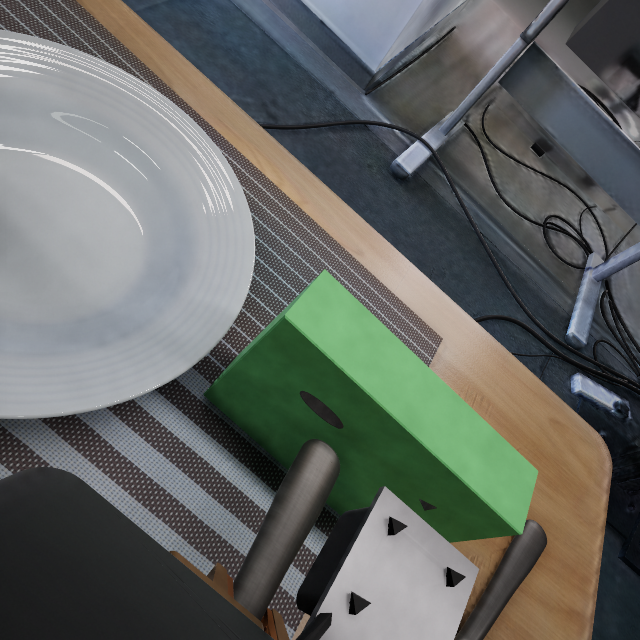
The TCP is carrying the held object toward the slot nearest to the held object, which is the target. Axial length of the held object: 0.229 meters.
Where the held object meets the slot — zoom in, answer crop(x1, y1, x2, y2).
crop(120, 340, 410, 630)
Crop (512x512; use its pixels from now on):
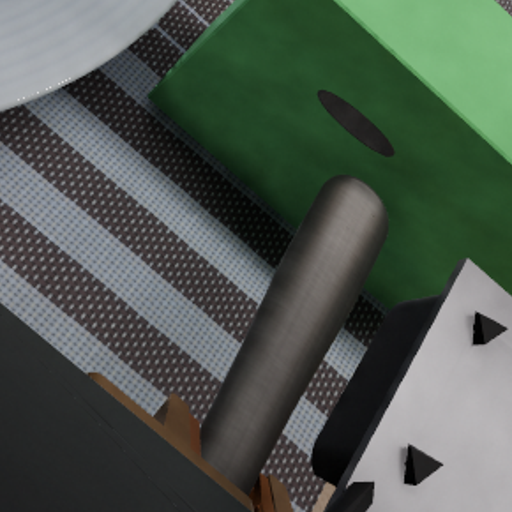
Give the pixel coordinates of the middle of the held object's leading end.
(367, 187)
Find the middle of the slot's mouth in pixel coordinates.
(355, 123)
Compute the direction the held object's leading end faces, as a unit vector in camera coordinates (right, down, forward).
[0.39, -0.51, 0.77]
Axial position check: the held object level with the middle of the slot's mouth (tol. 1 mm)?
no
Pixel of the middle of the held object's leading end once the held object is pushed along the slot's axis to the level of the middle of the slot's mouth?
(388, 153)
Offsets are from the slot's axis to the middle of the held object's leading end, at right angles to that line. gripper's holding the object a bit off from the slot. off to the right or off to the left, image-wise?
to the right
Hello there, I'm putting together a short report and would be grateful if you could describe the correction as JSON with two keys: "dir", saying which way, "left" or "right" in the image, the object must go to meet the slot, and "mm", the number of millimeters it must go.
{"dir": "left", "mm": 10.7}
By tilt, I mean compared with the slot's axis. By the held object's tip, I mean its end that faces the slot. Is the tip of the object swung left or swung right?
It's swung left.
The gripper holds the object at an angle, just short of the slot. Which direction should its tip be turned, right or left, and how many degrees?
Right, 2 degrees
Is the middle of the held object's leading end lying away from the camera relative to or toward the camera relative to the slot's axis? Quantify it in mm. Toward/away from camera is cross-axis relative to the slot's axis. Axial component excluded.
away, 3.2 mm
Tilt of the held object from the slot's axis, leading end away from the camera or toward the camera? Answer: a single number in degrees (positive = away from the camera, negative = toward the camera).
+10
